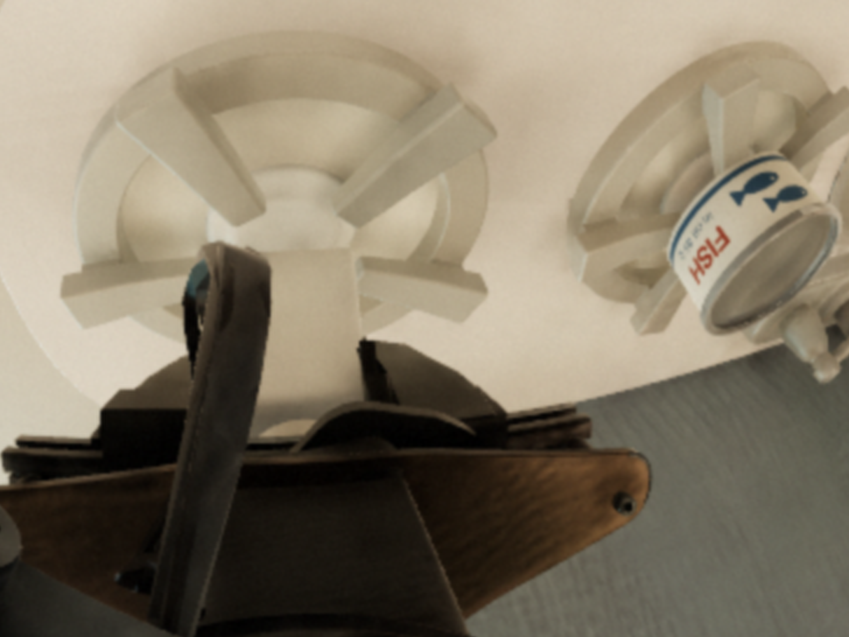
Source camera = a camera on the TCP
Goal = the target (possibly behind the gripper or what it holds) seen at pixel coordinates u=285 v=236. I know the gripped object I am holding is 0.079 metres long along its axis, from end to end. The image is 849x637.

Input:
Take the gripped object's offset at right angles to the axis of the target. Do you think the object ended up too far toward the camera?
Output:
No
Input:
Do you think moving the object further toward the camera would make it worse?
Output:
No
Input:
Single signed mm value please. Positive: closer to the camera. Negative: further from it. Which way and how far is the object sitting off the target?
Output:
-4.0
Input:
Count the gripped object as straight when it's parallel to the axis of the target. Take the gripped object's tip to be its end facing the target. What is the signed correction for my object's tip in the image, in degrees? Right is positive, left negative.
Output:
-2°
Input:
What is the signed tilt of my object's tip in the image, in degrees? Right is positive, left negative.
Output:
2°
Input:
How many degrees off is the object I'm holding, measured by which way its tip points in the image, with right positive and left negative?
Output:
2°
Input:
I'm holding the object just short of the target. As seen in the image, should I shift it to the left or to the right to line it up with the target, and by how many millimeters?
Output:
To the right, 1.9 mm
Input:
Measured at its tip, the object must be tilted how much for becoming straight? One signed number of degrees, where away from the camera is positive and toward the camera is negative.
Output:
-22°
